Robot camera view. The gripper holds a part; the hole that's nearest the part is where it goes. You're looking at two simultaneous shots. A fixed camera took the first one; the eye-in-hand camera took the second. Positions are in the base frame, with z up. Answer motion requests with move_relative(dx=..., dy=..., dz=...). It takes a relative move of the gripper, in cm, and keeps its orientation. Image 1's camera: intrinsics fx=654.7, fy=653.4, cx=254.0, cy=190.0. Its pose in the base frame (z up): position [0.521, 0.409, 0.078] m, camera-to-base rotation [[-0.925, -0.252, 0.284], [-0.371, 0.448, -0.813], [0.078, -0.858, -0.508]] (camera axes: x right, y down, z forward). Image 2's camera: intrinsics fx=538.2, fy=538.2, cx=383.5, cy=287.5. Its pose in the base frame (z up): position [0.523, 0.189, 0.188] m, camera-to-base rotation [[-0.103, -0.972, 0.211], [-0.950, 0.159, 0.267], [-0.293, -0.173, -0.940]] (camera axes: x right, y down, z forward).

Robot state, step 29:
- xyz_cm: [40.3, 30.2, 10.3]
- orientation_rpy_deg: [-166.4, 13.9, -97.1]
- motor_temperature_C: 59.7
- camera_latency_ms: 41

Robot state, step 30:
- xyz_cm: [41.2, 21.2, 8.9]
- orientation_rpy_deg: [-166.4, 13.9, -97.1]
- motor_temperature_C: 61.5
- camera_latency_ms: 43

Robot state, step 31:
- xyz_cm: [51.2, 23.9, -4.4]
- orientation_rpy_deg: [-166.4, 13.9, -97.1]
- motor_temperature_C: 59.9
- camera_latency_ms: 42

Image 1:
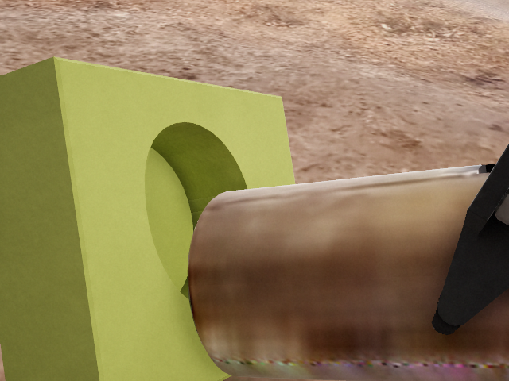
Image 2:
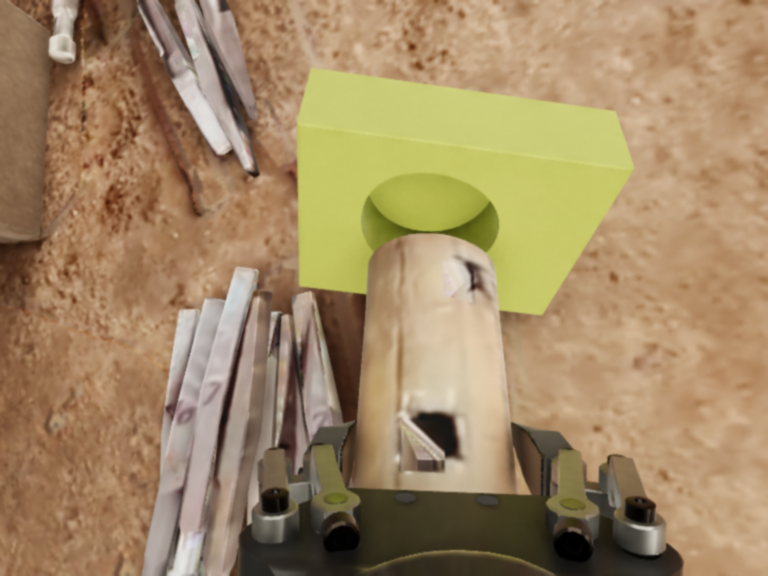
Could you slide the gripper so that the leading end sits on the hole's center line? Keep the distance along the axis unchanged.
move_relative(dx=1.2, dy=-0.5, dz=2.3)
